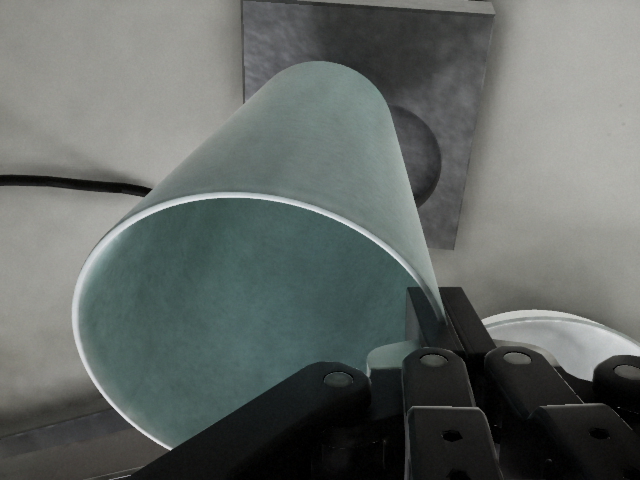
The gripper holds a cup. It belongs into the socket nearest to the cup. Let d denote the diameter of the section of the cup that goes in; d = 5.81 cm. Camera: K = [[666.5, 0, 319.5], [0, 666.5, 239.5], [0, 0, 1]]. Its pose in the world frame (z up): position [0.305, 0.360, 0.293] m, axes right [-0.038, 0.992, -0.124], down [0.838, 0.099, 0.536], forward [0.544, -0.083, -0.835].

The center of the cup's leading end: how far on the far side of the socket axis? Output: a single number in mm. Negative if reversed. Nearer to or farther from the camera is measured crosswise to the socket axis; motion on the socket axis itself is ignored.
-25.1
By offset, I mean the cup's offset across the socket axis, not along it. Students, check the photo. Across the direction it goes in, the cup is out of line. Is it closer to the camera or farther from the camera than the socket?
Closer
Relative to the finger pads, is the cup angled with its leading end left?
no
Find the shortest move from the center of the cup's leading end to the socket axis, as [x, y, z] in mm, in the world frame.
[28.0, 21.3, 0.0]
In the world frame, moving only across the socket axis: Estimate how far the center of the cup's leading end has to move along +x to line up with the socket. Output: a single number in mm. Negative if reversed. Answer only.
+28.0
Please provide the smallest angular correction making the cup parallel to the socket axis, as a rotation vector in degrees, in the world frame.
[0, -1, 0]
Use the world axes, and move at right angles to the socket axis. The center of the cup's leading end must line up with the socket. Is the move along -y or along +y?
+y
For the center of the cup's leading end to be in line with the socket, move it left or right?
right
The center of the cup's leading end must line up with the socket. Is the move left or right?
right
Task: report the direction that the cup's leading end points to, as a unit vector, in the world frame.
[-0.01, -0.01, -1.00]
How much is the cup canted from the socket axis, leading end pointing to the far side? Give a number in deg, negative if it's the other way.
-1
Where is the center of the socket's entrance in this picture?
(374, 164)
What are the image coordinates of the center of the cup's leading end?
(321, 129)
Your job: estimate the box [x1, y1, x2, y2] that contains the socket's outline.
[308, 101, 441, 221]
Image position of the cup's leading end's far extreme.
(310, 189)
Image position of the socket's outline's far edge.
(361, 220)
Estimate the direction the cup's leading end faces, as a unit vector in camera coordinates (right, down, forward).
[0.12, -0.55, 0.83]
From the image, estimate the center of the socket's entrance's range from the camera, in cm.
30.3 cm
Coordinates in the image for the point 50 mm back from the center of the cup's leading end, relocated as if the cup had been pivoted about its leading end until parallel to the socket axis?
(303, 189)
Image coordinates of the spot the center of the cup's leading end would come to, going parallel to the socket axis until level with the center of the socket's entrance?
(329, 102)
